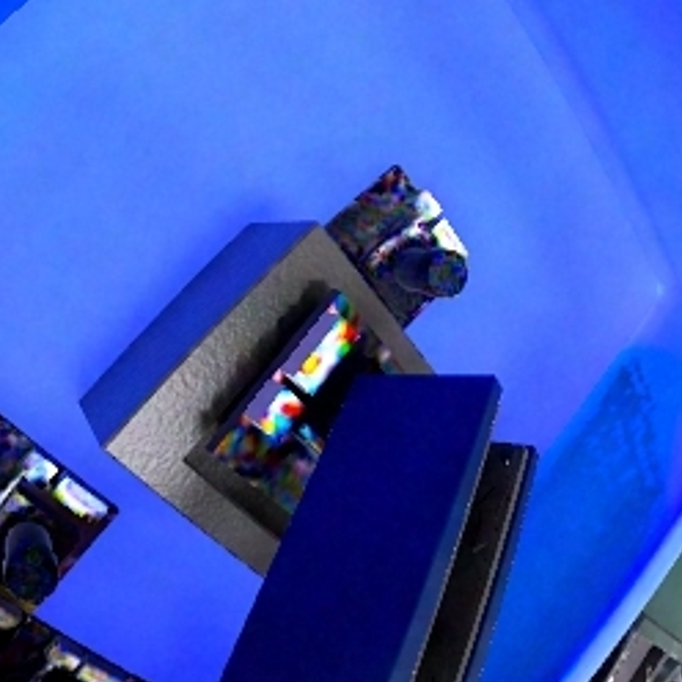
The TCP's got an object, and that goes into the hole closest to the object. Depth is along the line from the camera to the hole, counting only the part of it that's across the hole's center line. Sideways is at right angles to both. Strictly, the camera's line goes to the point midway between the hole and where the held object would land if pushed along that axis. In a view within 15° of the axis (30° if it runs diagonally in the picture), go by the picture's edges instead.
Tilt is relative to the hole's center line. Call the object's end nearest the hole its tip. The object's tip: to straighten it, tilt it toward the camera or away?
Away, by 12°.
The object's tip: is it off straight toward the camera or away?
Toward, by 12°.
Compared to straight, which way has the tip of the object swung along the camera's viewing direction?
Toward the camera
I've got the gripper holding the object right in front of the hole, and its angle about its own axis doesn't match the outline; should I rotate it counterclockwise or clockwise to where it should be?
Rotate it 3° clockwise.
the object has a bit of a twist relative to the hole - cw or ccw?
ccw
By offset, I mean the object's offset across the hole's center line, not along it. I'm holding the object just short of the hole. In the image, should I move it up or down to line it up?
down
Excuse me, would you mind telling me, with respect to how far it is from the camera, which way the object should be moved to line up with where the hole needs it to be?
Farther from the camera
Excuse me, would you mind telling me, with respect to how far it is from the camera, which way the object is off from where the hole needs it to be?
Too near the camera
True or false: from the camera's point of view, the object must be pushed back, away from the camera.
True
